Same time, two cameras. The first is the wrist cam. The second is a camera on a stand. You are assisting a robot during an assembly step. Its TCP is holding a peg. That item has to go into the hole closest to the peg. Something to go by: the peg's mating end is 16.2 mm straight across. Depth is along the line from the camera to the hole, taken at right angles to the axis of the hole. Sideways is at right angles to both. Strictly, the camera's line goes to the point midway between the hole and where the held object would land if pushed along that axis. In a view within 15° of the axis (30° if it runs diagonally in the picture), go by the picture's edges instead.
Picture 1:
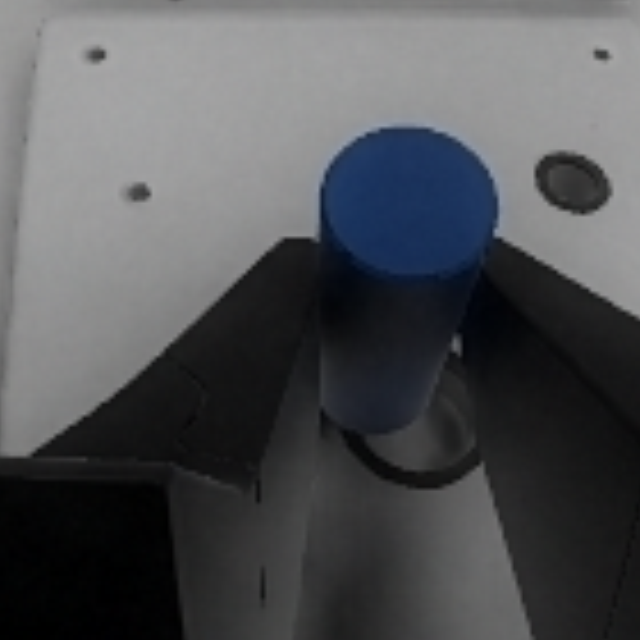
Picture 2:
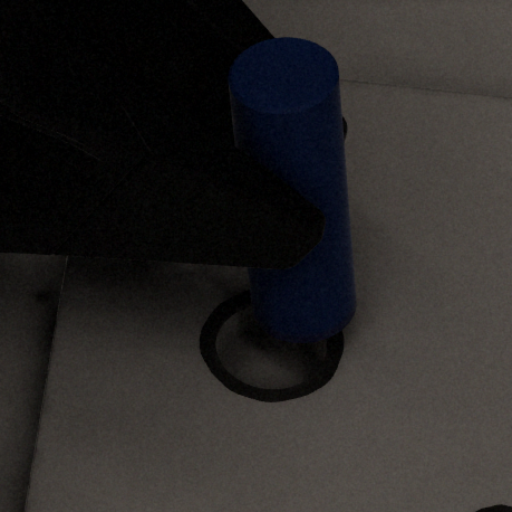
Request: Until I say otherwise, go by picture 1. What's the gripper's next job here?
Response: Swing the peg's upper end 9° away from the viewer, pivoting on its bottom. Shift the peg 7.3 mm to the right and 1.4 mm toward the viewer. Then slide it straight in.
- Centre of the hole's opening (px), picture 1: [418, 412]
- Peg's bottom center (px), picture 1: [373, 377]
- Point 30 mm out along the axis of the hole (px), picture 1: [467, 298]
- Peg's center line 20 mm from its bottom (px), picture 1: [384, 322]
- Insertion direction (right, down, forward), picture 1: [-0.10, 0.68, 0.73]
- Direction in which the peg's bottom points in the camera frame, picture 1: [-0.02, 0.57, 0.82]
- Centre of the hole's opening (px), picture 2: [271, 344]
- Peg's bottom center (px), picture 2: [304, 307]
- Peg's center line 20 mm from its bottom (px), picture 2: [296, 215]
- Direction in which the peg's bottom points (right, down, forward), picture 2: [0.08, 0.69, 0.72]
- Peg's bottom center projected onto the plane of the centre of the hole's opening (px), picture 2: [303, 317]
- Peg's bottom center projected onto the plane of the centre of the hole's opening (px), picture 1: [370, 386]
